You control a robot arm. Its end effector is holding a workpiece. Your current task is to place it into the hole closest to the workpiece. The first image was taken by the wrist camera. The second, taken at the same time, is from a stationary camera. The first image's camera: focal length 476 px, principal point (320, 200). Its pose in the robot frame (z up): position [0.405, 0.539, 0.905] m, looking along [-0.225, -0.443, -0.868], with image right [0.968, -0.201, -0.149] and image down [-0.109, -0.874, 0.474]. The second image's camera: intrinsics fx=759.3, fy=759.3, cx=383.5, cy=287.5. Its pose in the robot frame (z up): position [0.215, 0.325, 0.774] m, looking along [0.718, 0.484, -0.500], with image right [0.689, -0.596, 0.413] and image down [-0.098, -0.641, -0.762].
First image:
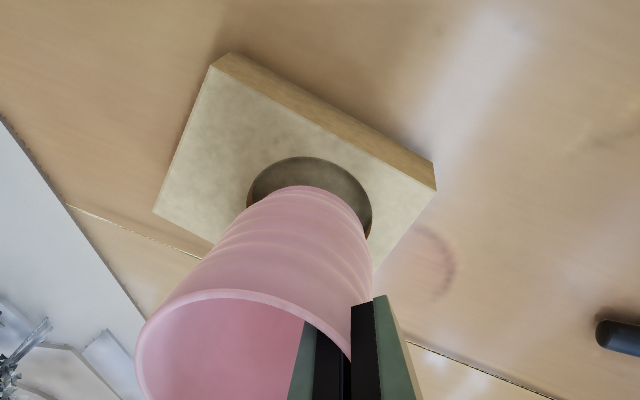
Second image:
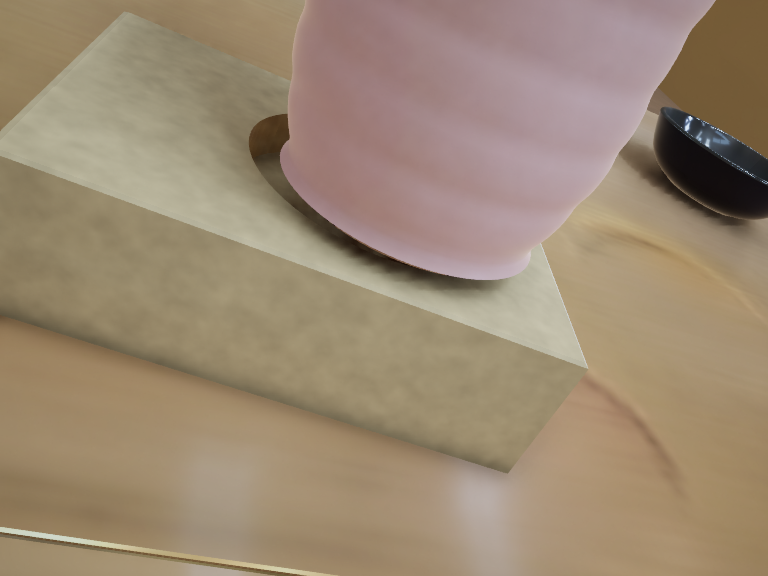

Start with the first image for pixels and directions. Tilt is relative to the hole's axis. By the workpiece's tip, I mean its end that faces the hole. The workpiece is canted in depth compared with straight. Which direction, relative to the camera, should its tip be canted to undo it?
Toward the camera
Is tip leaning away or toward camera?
away
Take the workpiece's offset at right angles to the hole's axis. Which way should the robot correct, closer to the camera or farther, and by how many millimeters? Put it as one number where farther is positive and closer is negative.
-11.4 mm
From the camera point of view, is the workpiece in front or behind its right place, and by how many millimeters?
Behind, 11.4 mm
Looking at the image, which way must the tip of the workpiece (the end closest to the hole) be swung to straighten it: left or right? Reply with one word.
left
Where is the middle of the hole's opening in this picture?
(308, 215)
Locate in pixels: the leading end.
(306, 237)
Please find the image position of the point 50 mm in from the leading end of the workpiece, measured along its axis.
(283, 298)
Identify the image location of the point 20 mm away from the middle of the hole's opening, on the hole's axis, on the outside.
(300, 237)
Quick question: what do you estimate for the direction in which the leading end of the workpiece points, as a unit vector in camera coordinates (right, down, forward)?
[0.17, -0.43, 0.89]
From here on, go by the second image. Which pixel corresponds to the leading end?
(405, 205)
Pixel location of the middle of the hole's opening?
(379, 186)
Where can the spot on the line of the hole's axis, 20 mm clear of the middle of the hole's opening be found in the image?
(416, 111)
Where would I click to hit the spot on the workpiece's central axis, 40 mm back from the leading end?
(484, 34)
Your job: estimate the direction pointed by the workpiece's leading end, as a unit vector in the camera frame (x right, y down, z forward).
[-0.38, 0.79, 0.48]
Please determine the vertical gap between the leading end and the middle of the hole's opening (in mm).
2.7 mm
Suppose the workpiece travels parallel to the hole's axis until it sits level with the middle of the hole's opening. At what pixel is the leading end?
(400, 215)
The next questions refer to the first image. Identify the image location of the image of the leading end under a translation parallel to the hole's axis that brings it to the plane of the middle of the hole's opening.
(307, 235)
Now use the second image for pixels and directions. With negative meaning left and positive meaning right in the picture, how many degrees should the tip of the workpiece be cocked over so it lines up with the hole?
-3°
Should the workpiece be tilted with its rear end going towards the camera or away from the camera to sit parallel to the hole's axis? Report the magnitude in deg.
towards, 1°
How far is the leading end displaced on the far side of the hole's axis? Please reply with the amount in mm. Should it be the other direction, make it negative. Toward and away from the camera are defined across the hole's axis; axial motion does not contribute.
-9.1
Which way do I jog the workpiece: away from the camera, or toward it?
away
